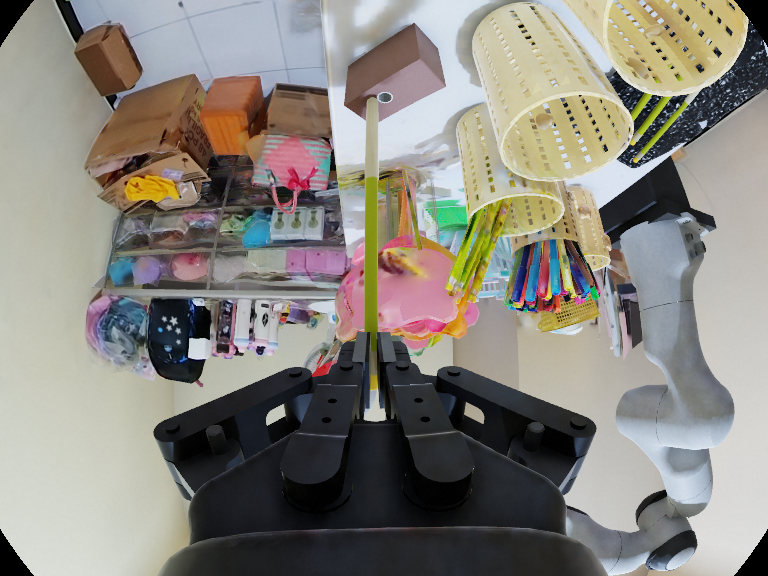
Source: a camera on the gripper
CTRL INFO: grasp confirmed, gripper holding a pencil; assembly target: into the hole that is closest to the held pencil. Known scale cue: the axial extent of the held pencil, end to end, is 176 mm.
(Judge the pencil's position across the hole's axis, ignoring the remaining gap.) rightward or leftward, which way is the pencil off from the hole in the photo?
leftward
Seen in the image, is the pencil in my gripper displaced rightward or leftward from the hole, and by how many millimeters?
Leftward, 8.1 mm
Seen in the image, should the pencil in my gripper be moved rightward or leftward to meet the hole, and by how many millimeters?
Rightward, 8.1 mm
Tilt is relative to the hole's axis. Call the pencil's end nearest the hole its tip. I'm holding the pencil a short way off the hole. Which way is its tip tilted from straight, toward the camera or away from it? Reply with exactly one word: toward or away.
toward
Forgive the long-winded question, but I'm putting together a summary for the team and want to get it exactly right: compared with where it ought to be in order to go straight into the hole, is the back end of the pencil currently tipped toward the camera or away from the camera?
Away
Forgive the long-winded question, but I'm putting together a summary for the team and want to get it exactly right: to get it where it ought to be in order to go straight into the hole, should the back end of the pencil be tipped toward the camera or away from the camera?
Toward
